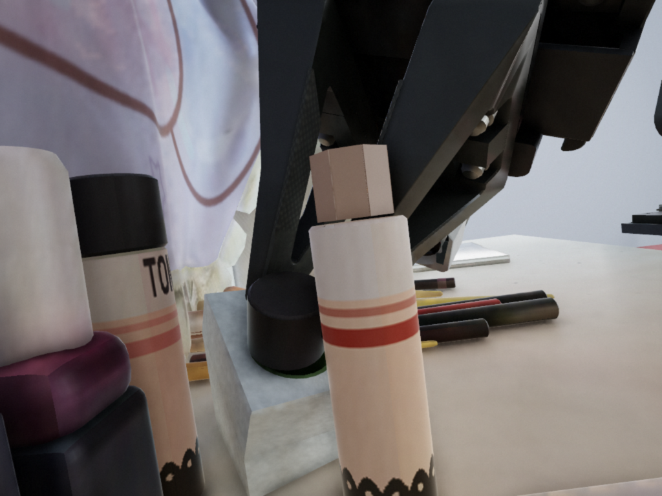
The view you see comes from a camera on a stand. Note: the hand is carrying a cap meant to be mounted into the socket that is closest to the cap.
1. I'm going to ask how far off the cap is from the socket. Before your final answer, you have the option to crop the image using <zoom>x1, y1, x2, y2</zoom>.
<zoom>200, 240, 370, 410</zoom>
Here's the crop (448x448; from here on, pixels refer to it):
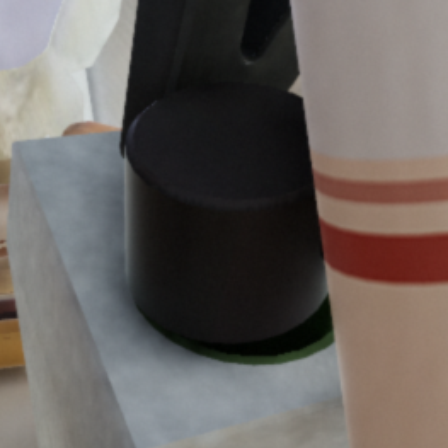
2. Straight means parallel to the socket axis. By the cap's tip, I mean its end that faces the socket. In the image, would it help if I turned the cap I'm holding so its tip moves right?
No
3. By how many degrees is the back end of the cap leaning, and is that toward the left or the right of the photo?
5.4°, toward the left.
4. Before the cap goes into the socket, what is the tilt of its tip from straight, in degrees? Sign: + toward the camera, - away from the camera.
-2.8°
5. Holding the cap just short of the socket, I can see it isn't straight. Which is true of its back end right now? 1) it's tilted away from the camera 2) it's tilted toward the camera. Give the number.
2
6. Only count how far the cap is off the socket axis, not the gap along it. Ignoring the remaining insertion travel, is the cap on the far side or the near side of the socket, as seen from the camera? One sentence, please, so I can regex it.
It is on the near side.
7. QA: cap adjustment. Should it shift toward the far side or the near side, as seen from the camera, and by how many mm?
Far side, 2 mm
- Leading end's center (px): (229, 272)
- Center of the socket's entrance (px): (245, 279)
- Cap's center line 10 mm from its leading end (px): (234, 189)
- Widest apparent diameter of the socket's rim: 209 px
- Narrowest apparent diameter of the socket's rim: 138 px
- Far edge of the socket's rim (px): (255, 217)
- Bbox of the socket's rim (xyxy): [140, 215, 346, 355]
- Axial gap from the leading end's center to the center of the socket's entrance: 2 mm
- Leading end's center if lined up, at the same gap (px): (247, 264)
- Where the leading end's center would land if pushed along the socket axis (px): (227, 287)
